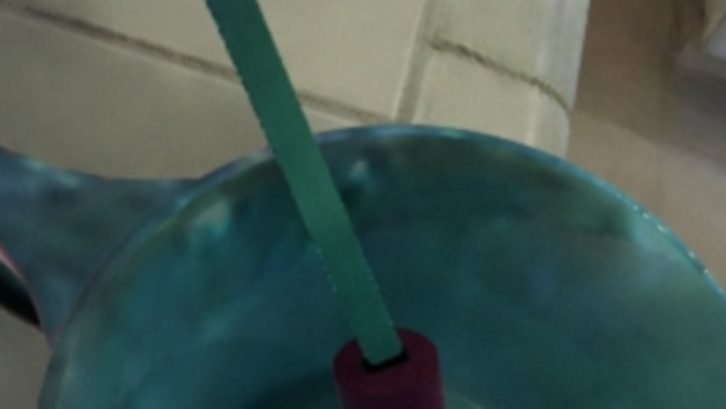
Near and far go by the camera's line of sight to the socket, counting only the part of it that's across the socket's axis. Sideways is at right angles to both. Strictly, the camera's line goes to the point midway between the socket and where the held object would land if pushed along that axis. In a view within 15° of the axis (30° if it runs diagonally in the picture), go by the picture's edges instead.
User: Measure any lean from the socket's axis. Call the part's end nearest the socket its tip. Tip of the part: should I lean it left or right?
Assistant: Left.

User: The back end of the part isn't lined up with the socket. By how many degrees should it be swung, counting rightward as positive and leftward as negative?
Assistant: +10°

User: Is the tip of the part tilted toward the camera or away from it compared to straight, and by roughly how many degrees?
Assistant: Toward the camera, 9°

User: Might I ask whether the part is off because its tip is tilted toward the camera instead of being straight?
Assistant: Yes

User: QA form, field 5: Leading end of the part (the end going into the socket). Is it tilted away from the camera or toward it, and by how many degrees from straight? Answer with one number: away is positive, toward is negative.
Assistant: -9°
